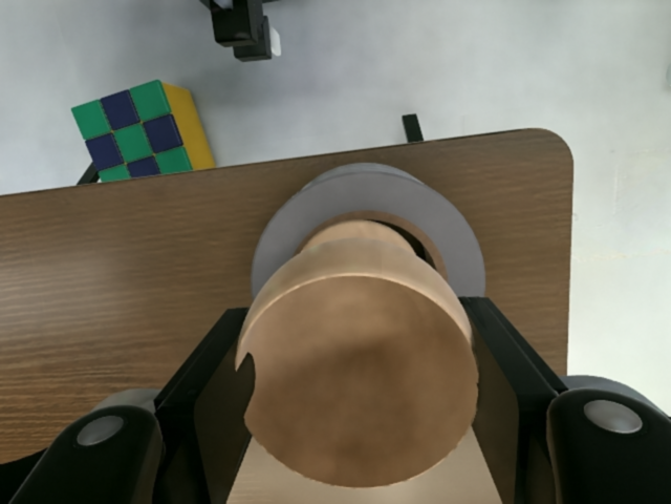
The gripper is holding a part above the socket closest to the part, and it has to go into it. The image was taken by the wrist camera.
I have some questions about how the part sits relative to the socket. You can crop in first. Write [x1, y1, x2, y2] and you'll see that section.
[230, 120, 540, 430]
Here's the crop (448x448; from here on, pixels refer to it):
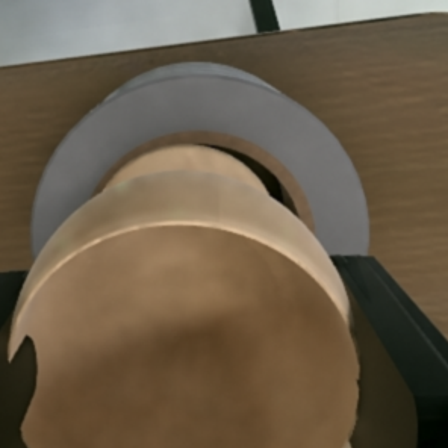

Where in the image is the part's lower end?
(184, 233)

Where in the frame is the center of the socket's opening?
(196, 246)

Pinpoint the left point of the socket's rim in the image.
(94, 248)

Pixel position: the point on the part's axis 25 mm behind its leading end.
(183, 280)

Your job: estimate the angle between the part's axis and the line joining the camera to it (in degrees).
20

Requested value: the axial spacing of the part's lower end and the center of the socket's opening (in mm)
0.9

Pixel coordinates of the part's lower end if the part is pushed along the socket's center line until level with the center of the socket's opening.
(184, 232)

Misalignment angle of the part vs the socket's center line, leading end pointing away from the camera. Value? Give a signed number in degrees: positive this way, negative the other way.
0

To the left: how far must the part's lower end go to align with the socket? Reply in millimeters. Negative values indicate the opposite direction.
-2.7

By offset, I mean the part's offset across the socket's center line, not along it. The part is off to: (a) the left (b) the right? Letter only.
a

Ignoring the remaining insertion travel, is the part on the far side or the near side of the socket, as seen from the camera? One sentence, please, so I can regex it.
It is on the near side.

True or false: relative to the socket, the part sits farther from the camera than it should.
False
